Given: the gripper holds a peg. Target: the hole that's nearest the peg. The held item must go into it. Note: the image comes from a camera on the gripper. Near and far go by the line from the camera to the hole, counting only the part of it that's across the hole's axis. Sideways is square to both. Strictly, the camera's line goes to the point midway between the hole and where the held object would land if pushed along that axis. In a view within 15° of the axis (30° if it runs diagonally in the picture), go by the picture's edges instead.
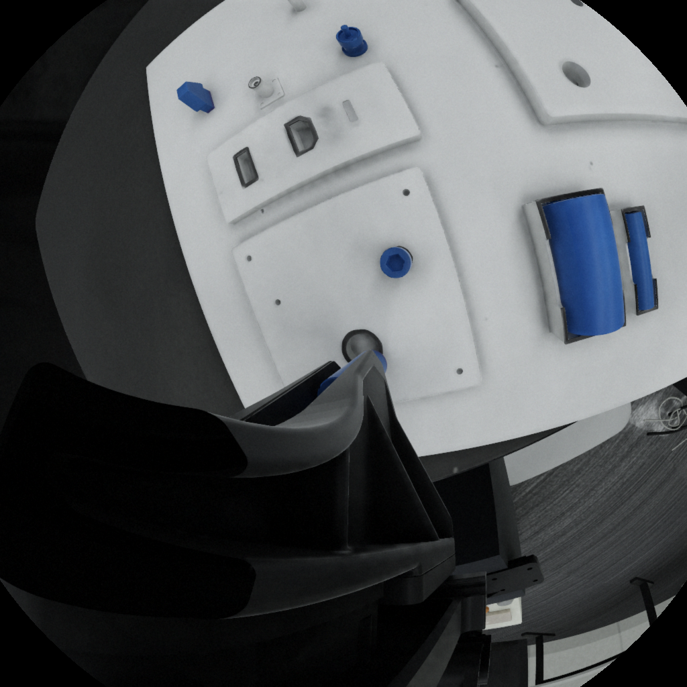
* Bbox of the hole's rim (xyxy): [346, 333, 378, 365]
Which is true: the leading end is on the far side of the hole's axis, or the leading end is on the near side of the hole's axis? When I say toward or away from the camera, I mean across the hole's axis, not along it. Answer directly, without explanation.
Far side
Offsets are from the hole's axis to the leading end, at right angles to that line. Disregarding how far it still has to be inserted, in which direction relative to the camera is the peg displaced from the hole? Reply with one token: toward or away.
away
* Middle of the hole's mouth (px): (362, 349)
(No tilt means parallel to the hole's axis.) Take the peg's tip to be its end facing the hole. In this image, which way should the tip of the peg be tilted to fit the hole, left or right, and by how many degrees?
Left, 7 degrees
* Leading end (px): (372, 364)
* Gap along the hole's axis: 0.0028 m
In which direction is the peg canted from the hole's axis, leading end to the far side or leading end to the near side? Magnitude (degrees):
6 degrees to the far side
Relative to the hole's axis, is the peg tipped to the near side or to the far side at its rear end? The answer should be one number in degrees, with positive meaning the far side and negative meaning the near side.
-6
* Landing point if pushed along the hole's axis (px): (373, 362)
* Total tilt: 9 degrees
